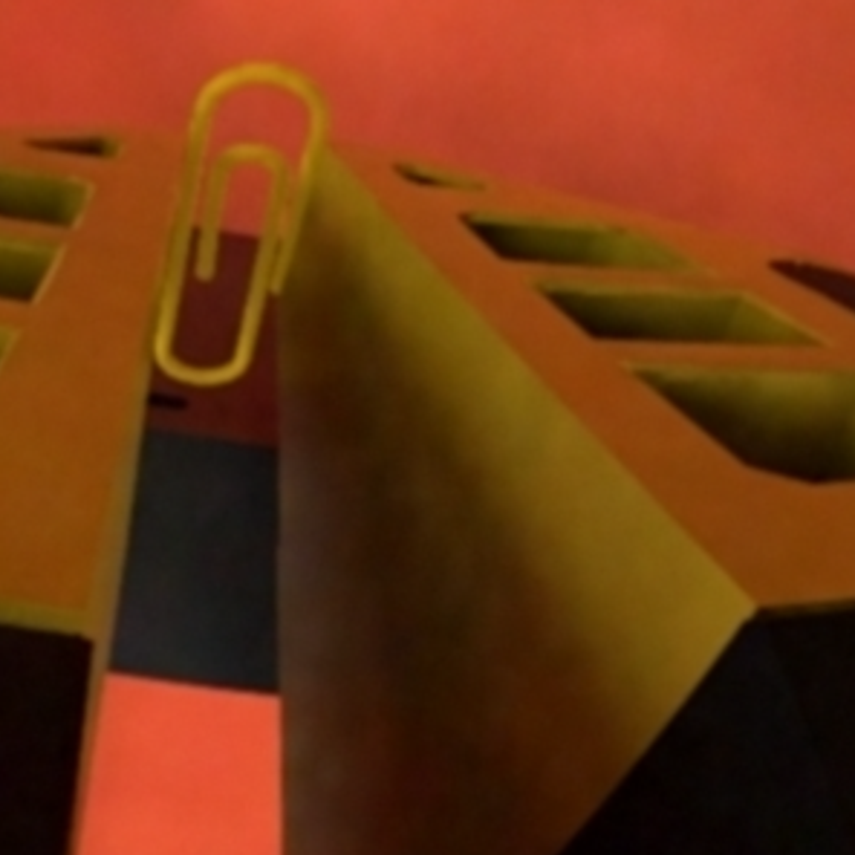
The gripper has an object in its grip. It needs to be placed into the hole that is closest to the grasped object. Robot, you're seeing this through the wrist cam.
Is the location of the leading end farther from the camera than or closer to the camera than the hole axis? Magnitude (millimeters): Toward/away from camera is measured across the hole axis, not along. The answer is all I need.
0 mm

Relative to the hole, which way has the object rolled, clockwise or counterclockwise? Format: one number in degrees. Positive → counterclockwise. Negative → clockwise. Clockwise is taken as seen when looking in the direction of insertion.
3

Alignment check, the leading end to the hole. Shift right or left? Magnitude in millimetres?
left, 5 mm

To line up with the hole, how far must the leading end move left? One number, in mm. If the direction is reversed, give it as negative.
5

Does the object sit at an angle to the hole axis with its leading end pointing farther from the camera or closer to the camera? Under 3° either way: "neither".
farther

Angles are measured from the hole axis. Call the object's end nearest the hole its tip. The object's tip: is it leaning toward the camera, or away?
away
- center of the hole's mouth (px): (137, 396)
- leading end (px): (197, 380)
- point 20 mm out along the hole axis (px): (170, 179)
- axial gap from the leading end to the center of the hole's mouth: 3 mm
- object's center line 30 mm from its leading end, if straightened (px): (255, 36)
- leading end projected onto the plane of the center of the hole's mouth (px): (193, 406)
